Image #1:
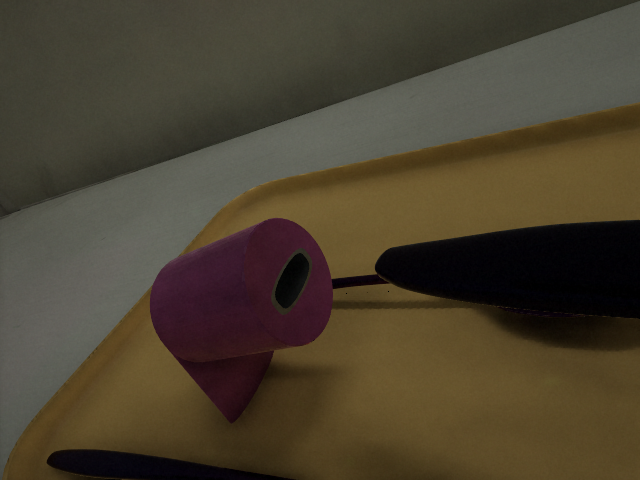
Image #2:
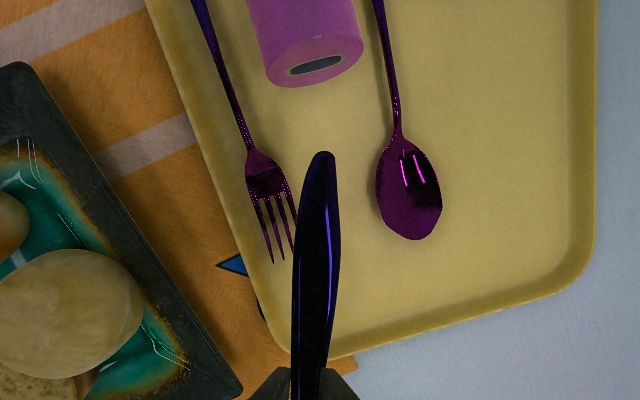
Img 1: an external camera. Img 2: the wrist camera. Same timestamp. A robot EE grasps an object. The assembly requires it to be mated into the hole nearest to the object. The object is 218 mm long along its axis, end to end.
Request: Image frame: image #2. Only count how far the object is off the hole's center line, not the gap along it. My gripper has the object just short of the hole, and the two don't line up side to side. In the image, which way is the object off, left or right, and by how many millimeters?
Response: Left, 4.9 mm
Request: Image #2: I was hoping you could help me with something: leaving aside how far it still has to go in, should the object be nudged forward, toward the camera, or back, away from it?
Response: back
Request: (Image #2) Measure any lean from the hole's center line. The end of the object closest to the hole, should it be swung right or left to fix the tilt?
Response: It should be swung left.
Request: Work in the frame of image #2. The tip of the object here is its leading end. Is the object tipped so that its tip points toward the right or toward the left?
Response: Its tip points toward the right.
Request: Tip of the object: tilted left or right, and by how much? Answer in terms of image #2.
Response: Right by 20°
